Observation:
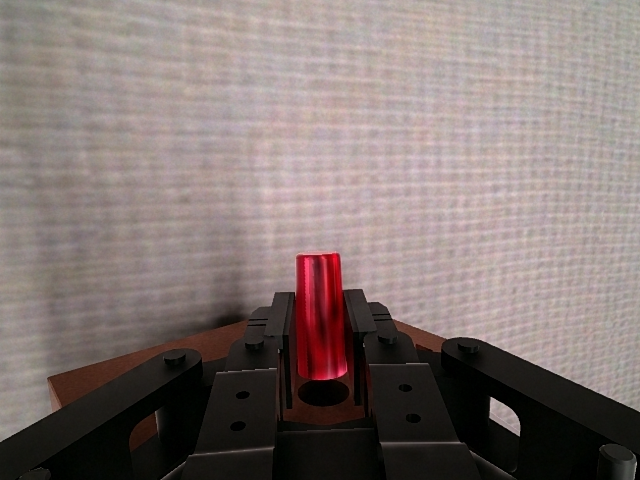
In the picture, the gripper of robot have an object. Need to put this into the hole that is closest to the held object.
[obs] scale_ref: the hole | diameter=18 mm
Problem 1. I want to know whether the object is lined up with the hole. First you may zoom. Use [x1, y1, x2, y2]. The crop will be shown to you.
[190, 210, 440, 460]
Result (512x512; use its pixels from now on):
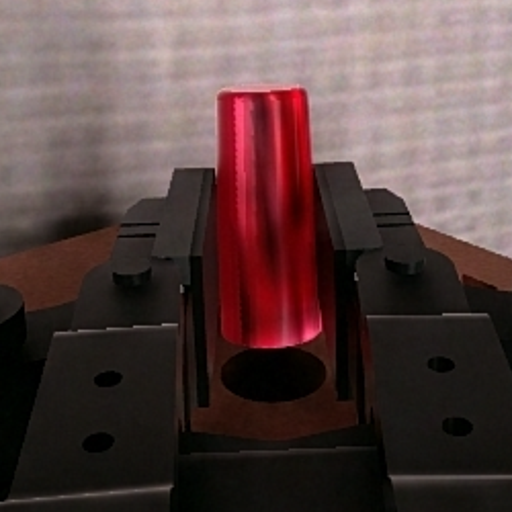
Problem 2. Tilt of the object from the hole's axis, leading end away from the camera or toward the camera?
toward
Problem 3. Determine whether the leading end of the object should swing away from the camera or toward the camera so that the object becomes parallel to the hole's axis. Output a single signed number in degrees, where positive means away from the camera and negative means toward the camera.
7
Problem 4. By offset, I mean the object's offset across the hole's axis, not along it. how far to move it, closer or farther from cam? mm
closer, 2.2 mm
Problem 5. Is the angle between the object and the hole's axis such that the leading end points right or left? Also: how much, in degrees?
right, 1°
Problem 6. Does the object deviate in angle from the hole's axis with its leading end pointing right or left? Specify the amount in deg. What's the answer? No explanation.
right, 1°
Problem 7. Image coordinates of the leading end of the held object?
(271, 329)
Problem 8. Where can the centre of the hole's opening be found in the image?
(273, 372)
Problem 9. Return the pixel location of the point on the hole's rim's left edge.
(219, 373)
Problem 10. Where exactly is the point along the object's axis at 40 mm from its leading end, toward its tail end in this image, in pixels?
(262, 94)
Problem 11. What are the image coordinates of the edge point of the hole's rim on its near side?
(274, 402)
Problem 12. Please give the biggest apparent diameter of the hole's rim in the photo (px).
107 px
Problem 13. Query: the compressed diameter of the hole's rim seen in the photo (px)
57 px
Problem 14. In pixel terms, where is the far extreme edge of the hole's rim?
(272, 345)
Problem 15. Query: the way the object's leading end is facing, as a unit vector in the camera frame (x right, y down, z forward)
[0.04, 1.00, 0.08]
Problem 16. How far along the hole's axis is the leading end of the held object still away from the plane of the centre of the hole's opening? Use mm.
6.8 mm
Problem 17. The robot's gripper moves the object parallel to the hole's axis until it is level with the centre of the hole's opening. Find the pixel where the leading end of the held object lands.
(272, 365)
